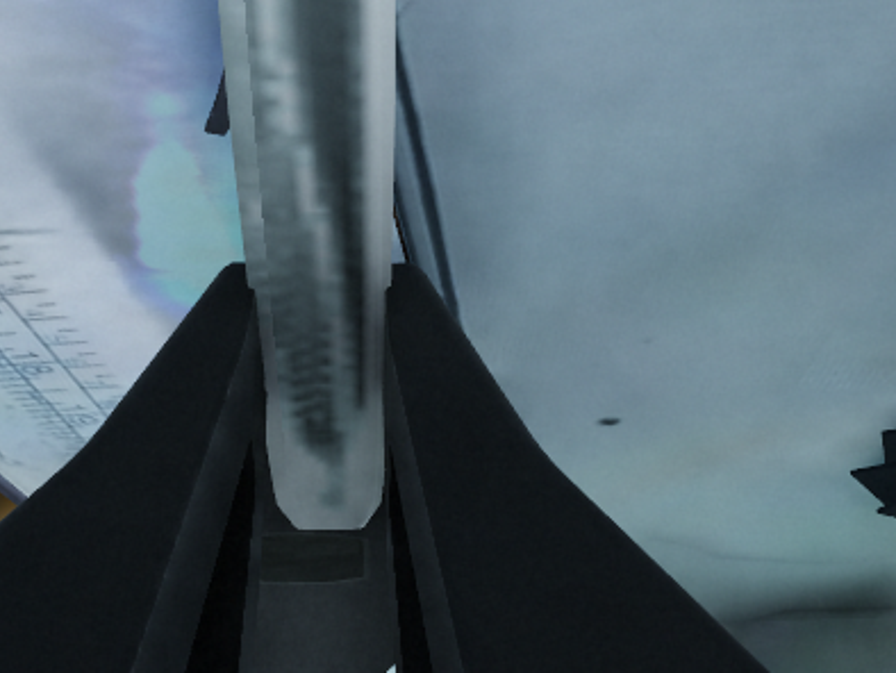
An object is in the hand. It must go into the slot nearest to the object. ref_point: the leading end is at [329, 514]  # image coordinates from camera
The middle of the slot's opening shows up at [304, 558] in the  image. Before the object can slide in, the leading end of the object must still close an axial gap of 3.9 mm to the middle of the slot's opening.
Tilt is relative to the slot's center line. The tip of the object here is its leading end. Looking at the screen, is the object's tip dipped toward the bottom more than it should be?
Yes
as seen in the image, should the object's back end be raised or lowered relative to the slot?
it should be lowered.
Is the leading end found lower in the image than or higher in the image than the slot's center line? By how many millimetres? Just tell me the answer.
Higher, 5 mm
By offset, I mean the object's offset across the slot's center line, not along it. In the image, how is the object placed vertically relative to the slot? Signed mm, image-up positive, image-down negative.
+5 mm
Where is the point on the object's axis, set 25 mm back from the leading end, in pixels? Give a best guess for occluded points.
[325, 390]
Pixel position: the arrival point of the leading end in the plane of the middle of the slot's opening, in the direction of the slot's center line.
[329, 507]
